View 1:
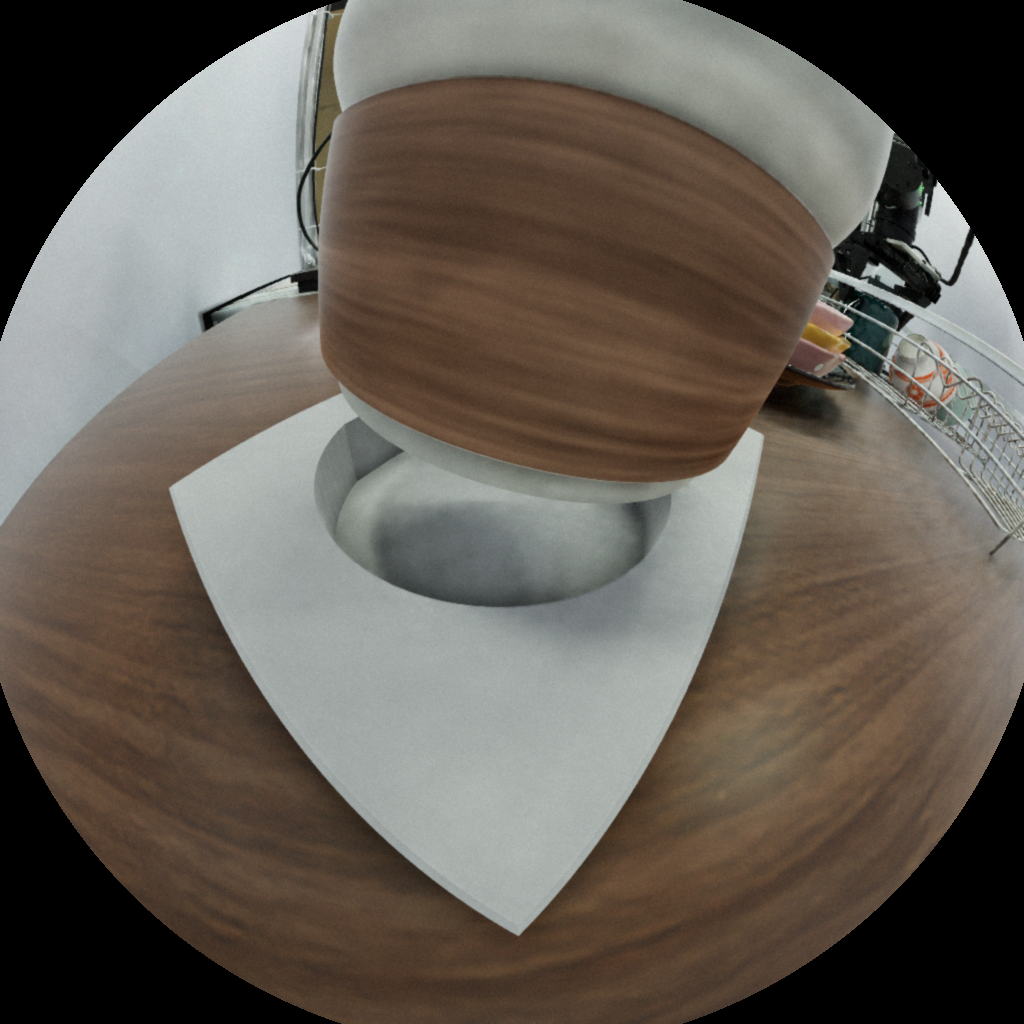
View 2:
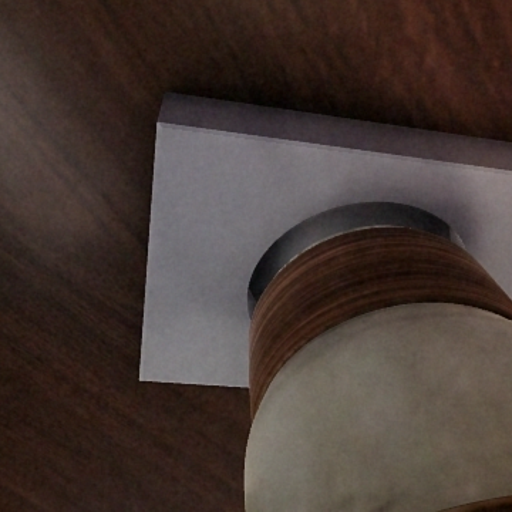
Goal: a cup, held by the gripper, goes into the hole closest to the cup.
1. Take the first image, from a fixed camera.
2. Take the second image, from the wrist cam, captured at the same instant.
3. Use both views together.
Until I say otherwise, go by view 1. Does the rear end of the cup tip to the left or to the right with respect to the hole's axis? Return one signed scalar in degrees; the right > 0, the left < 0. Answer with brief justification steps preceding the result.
Leading end at (532, 372)
30 mm back along its center line: (580, 203)
If it were straight, that would be at (551, 198)
The difference has a component of 28.9 px to the right
At about 6.9 px/mm, that's 28.9 / 6.9 = 4.2 mm
Its rear end leans asin(4.2 / 30) = 8° that way, so its leading end points to the left
=> +8
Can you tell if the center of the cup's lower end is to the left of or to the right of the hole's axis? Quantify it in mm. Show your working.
Leading end at (532, 372), hole at (494, 449)
Gap along the axis ≈ 17.3 mm
Pushed straight in, it lands at (523, 453)
Its miss has a component of 28.7 px to the right
Scale that way ≈ 5.03 px/mm
Offset = 28.7 / 5.03 = 5.7 mm
=> 5.7 mm right
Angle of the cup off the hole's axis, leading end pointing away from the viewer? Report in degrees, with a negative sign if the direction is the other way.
+2
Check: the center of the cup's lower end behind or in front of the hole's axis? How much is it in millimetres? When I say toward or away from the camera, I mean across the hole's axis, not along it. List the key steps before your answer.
View 1: leading end at (532, 372), hole at (494, 449)
View 2: leading end at (367, 323), hole at (358, 296)
Let g be the gap along the axis, d the offset away from view 1's camera, and s the offset to the right in view 1
s ≈ 5.7 mm
In view 1 it looks 13.8 mm out along the axis: 0.83 g + 0.56 d - 0.03 s = 13.8
In view 2 it looks 0.1 mm across the axis (right is positive): -1.0 d - 0.1 s = 0.1
Solving: g = 17.3 mm, d = -0.7 mm
=> 0.7 mm in front
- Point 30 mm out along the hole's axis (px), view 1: (504, 298)
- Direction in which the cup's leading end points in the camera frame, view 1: [-0.21, 0.67, 0.71]
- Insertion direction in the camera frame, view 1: [-0.07, 0.72, 0.69]
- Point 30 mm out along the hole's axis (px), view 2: (382, 371)
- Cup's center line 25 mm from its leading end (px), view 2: (391, 386)
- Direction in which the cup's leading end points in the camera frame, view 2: [-0.04, -0.45, 0.89]
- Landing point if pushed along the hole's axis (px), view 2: (354, 283)
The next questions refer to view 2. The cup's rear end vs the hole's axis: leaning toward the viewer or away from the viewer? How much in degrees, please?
8° toward
